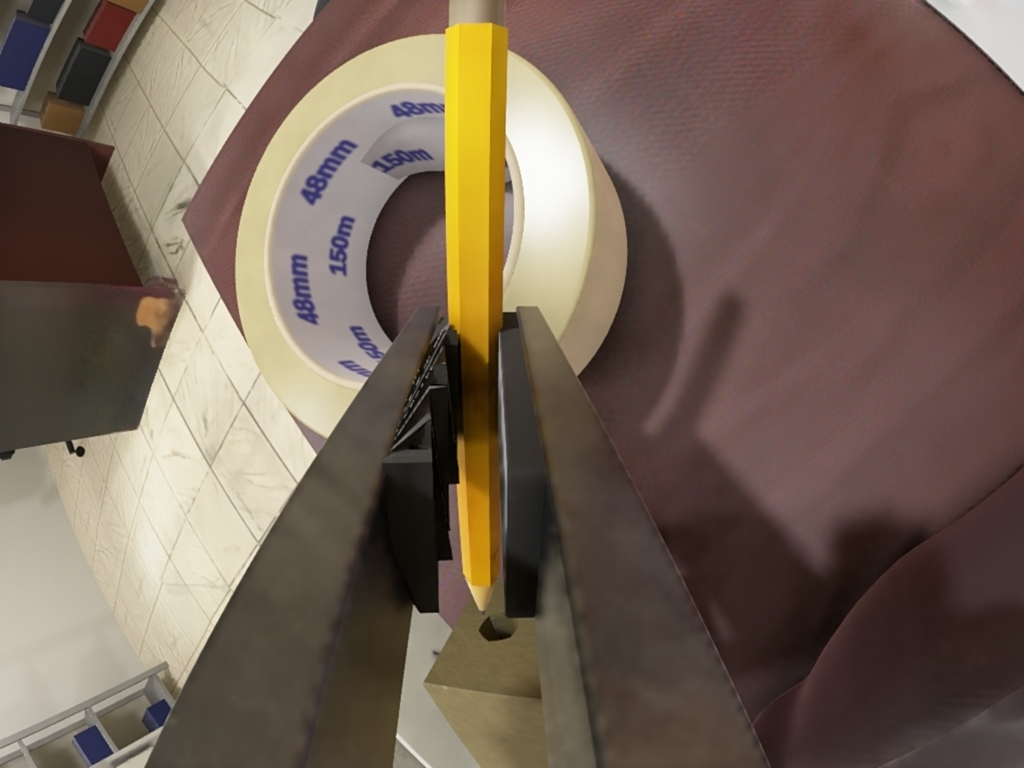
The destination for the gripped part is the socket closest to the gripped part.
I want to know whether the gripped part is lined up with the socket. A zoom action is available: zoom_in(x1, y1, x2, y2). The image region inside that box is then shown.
zoom_in(370, 500, 540, 670)
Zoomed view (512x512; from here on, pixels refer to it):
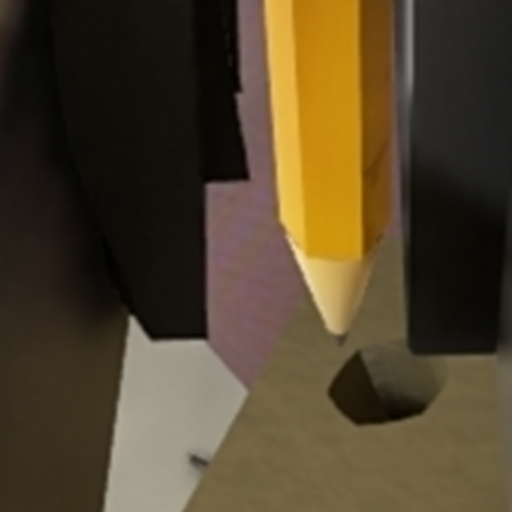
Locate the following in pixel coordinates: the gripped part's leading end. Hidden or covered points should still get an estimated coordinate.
(340, 343)
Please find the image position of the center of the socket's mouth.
(389, 380)
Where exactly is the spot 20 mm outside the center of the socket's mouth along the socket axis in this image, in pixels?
(316, 208)
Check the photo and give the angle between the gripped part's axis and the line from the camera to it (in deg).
33°
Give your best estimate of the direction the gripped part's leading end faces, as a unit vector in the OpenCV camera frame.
[-0.02, 0.86, 0.51]
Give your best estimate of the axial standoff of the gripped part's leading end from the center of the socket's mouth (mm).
6 mm
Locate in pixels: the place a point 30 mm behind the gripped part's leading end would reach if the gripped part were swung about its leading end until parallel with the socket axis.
(217, 54)
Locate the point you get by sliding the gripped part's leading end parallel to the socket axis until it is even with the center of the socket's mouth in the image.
(360, 387)
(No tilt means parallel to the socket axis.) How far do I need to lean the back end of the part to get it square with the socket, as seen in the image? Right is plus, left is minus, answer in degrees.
-11°
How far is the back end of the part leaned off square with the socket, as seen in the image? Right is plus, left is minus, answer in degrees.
11°
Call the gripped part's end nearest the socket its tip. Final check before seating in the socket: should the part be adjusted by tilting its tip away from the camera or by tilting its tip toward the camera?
It should be adjusted by tilting its tip 17° toward the camera.
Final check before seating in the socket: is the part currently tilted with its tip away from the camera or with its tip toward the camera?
It is tilted with its tip 17° away from the camera.
